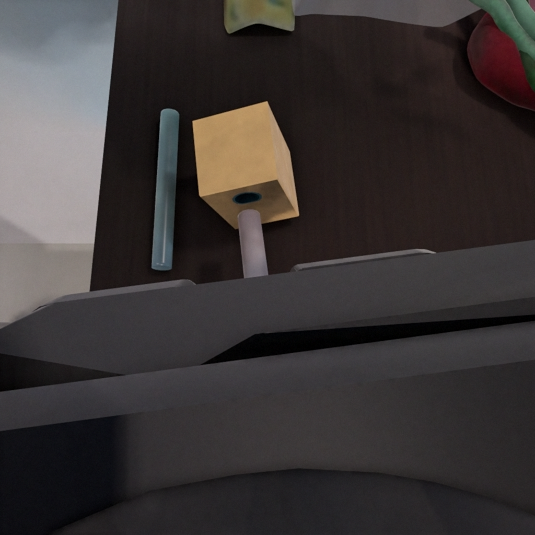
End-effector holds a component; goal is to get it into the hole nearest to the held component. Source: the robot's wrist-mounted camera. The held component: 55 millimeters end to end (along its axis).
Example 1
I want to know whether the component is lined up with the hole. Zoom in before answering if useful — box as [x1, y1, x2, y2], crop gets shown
[200, 160, 340, 300]
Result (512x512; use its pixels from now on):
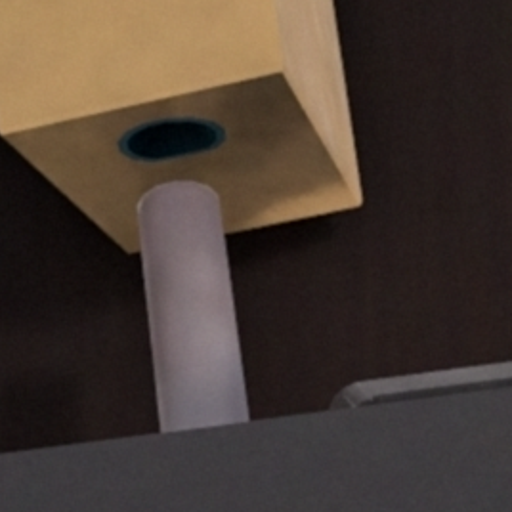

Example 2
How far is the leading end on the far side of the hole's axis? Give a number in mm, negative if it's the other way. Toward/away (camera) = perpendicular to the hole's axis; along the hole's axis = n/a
-1.6

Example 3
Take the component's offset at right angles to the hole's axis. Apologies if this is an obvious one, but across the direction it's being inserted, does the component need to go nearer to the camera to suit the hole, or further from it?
further

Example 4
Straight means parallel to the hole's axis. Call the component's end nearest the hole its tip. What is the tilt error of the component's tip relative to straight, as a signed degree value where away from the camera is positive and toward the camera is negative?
+14°

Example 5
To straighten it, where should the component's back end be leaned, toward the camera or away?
It should be leaned away from the camera.
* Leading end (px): (178, 205)
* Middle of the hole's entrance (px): (171, 140)
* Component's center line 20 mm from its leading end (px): (201, 393)
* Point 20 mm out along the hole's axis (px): (196, 343)
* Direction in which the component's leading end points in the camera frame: [-0.12, -0.87, 0.48]
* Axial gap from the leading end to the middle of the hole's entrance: 7.2 mm
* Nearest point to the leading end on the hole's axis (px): (180, 211)
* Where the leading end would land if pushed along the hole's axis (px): (169, 133)
